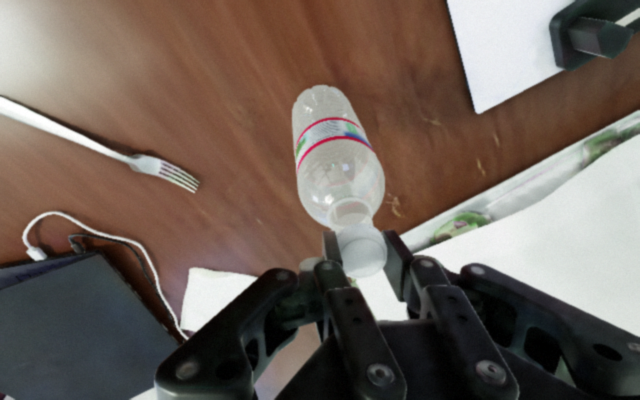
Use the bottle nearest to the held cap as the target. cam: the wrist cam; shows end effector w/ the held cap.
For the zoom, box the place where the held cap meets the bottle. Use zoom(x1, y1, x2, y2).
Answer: zoom(310, 180, 410, 280)
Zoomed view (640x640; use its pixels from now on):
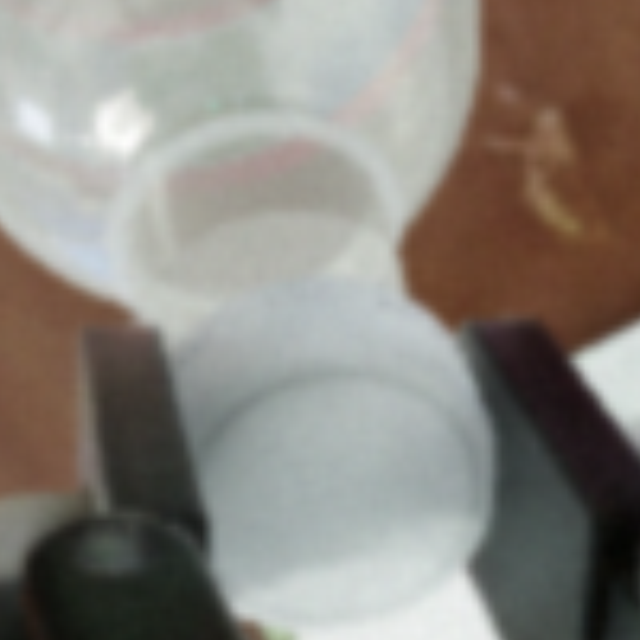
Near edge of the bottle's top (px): (249, 213)
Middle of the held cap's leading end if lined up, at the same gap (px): (311, 439)
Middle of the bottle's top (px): (276, 310)
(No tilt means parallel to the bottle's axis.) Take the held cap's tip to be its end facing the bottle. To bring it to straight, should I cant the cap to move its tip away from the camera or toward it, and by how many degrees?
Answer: Tip toward the camera, 14°
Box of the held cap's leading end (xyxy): [143, 275, 474, 562]
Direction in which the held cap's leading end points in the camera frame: [-0.05, -0.39, 0.92]
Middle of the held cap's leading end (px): (309, 423)
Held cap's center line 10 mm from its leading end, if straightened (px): (333, 510)
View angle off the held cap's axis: 33°
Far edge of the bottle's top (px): (301, 400)
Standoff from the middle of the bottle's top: 16.8 mm
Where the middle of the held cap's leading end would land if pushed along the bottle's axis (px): (273, 295)
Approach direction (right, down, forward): [-0.10, -0.59, 0.80]
